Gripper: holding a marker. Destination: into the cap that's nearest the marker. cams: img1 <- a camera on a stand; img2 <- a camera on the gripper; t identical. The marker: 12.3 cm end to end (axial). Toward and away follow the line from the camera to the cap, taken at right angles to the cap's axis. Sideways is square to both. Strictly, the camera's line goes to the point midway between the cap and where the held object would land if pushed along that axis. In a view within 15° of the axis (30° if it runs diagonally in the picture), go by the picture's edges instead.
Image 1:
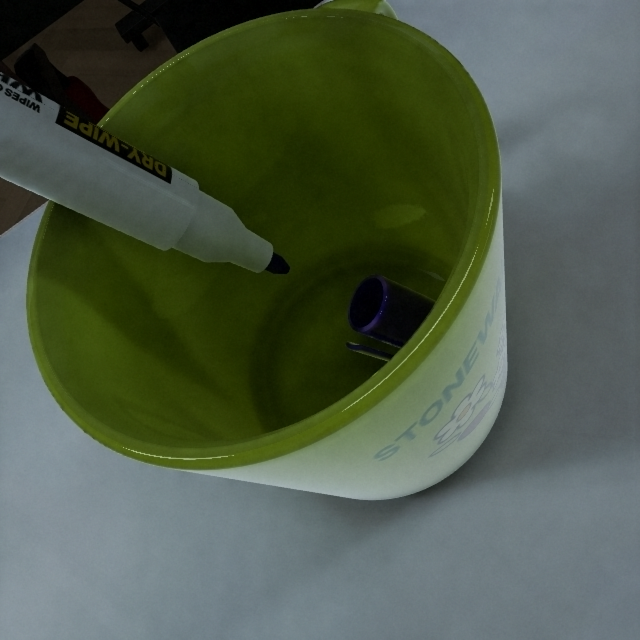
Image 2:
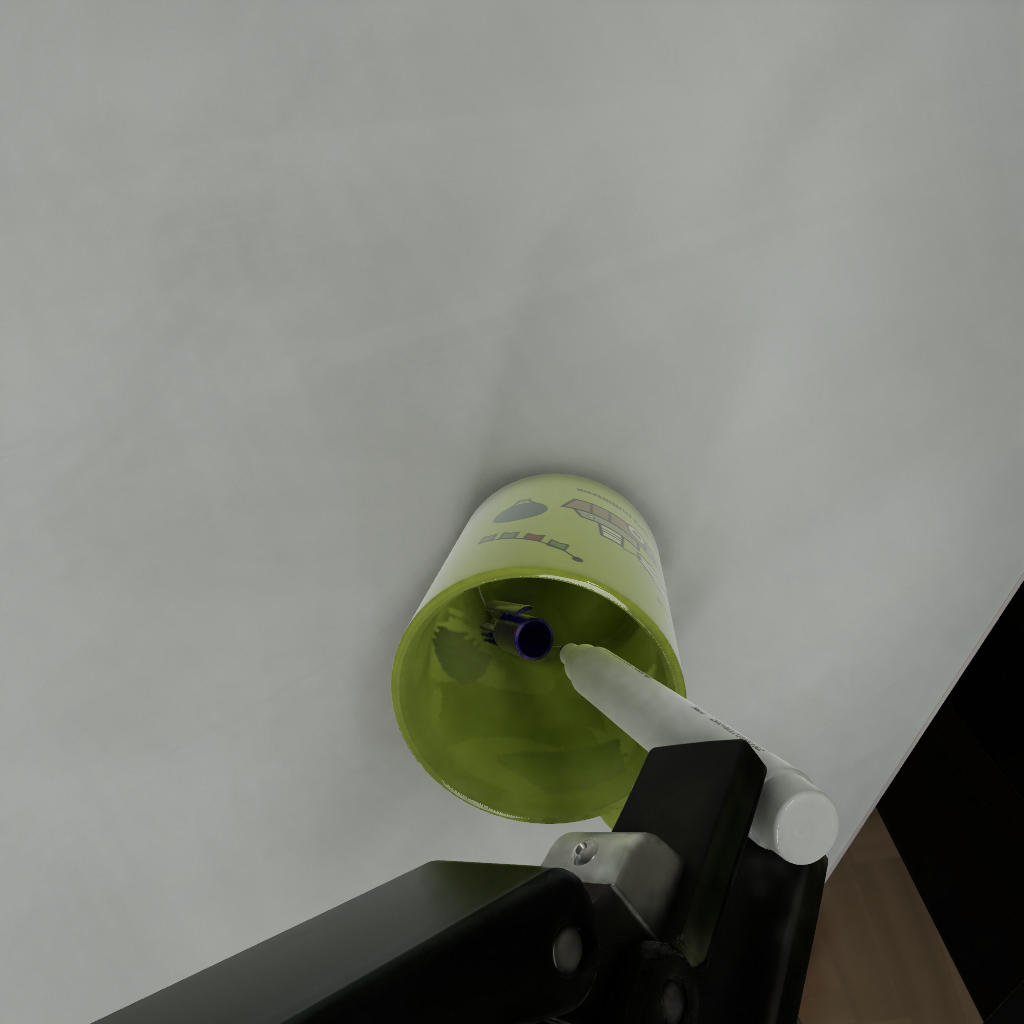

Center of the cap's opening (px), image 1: (366, 302)
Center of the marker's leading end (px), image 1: (288, 270)
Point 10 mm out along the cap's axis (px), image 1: (334, 289)
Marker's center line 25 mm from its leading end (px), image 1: (193, 222)
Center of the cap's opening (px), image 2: (534, 639)
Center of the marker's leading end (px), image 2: (562, 648)
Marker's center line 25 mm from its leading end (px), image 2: (590, 668)
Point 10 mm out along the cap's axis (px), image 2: (546, 643)
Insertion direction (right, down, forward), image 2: [-0.38, 0.03, 0.93]
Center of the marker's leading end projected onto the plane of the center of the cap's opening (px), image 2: (534, 639)
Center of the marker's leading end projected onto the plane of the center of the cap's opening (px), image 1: (366, 302)
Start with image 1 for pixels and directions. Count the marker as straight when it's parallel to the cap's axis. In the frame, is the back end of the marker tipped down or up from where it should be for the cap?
up
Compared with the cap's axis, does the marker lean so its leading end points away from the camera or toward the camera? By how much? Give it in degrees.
8 degrees away
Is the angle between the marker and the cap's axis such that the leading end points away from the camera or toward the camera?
Away
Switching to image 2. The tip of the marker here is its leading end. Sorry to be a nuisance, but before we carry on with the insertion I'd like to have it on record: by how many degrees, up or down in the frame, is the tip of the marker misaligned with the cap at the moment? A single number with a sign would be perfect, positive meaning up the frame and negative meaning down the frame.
+7°
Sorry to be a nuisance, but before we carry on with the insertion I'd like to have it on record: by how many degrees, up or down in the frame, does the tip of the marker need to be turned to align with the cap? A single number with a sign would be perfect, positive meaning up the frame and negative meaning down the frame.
-7°
